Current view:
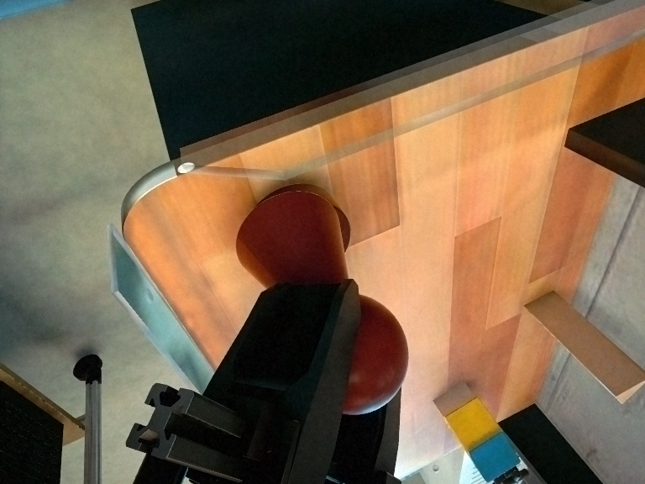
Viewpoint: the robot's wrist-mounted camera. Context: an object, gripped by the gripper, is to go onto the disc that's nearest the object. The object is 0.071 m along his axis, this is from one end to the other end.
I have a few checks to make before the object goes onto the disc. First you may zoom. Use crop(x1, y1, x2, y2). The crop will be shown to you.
crop(120, 140, 450, 470)
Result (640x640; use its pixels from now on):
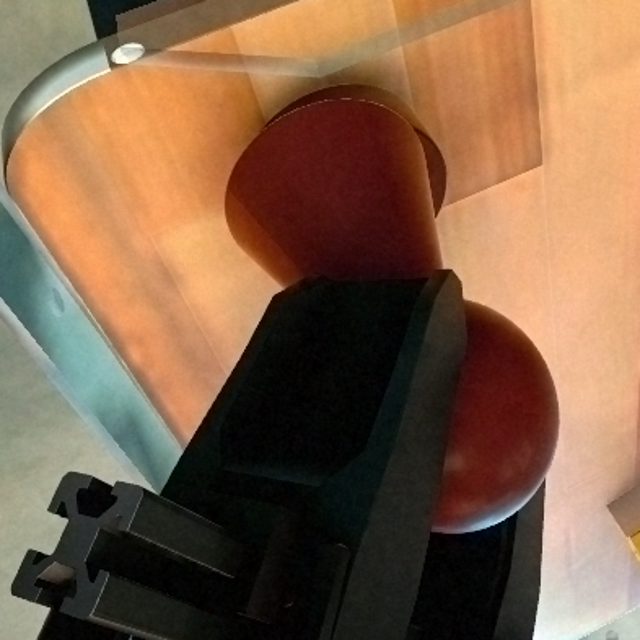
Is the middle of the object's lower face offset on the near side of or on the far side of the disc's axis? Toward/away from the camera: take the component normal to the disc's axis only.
Near side
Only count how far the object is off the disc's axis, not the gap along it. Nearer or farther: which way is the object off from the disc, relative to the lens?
Nearer
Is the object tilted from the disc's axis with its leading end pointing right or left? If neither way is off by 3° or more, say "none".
none
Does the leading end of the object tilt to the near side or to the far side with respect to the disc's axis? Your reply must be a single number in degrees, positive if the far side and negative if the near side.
1
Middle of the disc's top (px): (356, 209)
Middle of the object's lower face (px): (326, 186)
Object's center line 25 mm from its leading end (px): (373, 274)
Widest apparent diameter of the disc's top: 205 px
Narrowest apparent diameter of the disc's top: 149 px
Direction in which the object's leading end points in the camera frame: [-0.37, -0.59, 0.72]
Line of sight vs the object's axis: 41°
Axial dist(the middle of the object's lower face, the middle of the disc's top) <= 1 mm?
Yes
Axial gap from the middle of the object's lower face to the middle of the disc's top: 0.5 mm
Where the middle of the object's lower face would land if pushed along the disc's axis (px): (325, 185)
